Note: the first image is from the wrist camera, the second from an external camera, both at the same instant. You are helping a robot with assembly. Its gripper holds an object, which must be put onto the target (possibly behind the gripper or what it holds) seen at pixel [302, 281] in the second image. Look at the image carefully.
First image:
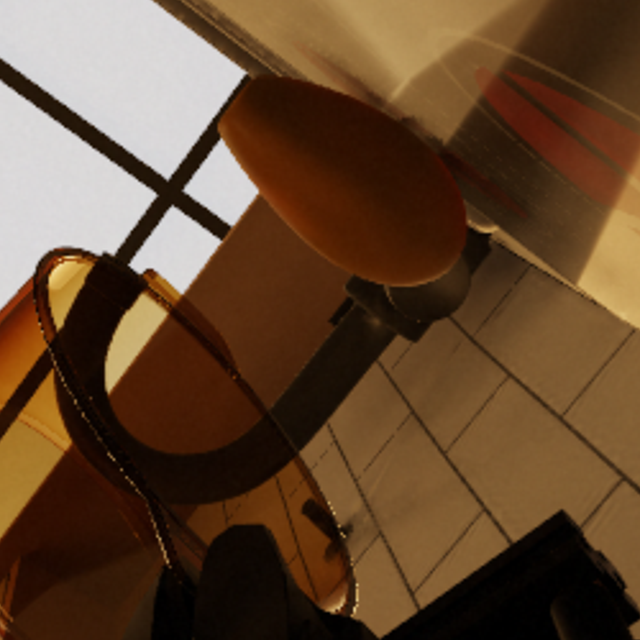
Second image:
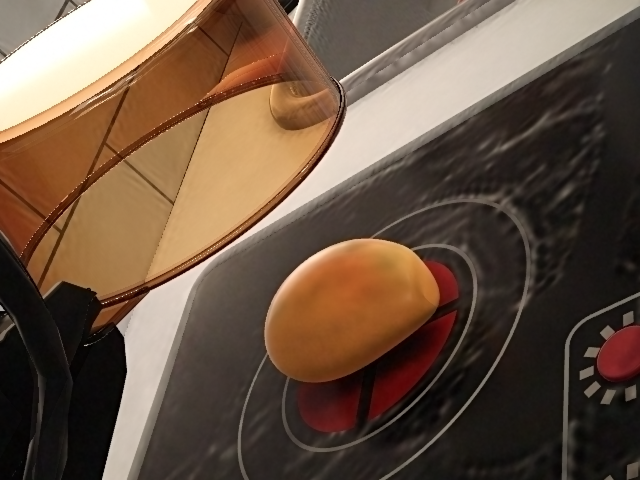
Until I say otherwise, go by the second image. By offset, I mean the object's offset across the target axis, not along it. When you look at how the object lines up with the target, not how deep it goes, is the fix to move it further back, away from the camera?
No
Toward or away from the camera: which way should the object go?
Toward the camera
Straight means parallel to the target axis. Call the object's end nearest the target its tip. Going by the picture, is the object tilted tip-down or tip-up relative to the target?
tip-down
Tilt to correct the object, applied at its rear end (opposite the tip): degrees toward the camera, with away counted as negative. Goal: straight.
-2°
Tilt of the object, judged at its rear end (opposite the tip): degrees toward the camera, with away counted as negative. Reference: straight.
2°
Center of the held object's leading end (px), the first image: [207, 425]
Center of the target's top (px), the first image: [318, 250]
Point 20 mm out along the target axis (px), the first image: [250, 339]
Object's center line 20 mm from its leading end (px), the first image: [127, 490]
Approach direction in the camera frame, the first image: [0.59, -0.78, -0.18]
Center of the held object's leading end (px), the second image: [178, 188]
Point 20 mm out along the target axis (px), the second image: [243, 228]
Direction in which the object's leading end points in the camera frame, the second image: [0.48, 0.76, 0.43]
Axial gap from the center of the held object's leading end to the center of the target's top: 37.3 mm
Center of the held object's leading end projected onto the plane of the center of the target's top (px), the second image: [292, 289]
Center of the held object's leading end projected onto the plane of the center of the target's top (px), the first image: [333, 261]
